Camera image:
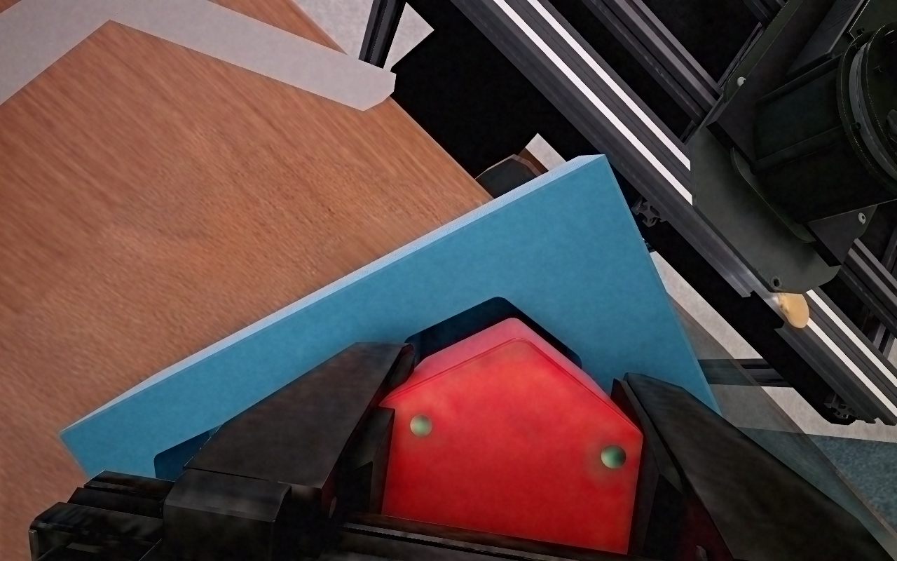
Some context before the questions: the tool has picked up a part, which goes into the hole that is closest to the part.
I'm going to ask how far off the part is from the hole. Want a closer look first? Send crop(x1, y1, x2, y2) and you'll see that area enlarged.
crop(270, 81, 750, 561)
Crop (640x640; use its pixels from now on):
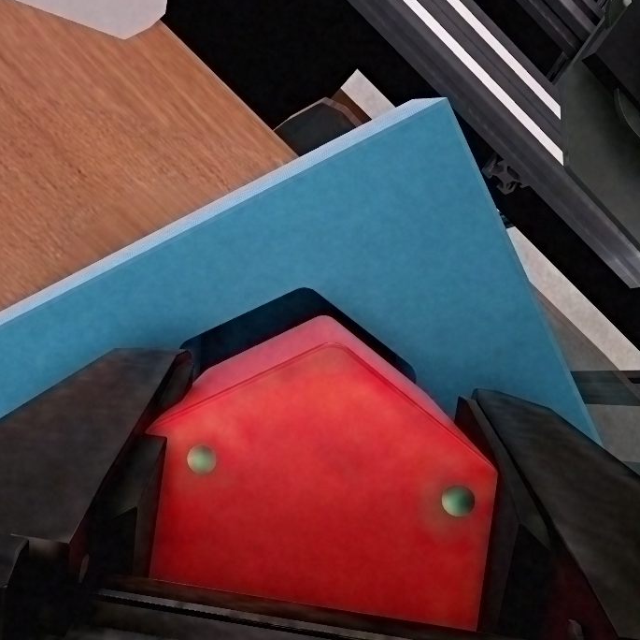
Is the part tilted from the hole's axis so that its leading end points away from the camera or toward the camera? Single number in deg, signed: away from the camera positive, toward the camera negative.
14.2
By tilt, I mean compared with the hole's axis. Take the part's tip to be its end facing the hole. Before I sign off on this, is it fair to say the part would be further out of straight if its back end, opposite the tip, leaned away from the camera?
No
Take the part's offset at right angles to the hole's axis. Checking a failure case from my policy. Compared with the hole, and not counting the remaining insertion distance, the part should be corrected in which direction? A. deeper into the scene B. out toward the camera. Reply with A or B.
B
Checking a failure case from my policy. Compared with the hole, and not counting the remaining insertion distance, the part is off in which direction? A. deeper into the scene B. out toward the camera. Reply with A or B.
A
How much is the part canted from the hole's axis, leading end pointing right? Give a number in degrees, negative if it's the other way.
-0.1
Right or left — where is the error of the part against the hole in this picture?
Right
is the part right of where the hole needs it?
yes
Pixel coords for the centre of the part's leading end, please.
(311,449)
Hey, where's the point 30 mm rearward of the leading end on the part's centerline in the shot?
(312,520)
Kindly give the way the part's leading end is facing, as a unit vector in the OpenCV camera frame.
[0.11, 0.00, 0.99]
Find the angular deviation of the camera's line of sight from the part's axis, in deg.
15.7°
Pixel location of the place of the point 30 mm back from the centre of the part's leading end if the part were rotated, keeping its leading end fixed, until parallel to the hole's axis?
(309,578)
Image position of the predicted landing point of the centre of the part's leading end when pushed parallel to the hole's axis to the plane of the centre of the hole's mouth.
(312,431)
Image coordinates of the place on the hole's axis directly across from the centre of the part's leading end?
(292,435)
